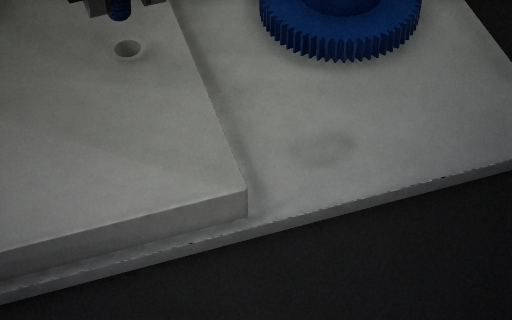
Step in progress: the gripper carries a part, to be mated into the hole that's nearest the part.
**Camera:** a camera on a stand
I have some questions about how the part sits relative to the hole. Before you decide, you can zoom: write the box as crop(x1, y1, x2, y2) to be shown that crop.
crop(60, 0, 200, 140)
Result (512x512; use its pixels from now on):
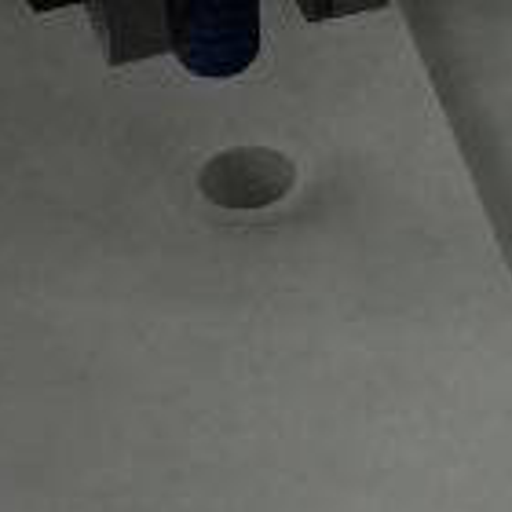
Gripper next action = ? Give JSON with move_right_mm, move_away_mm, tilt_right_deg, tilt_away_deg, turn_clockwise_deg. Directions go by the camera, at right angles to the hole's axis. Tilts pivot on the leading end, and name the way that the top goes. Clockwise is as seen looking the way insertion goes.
{"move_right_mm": 0.9, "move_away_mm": 5.3, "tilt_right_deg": -3, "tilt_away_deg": 16, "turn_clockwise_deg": 0}
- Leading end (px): x=217, y=44
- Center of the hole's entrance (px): x=247, y=175
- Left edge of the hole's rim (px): x=199, y=182
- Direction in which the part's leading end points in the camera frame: [-0.09, 0.45, 0.89]
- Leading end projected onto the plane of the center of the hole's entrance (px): x=242, y=213
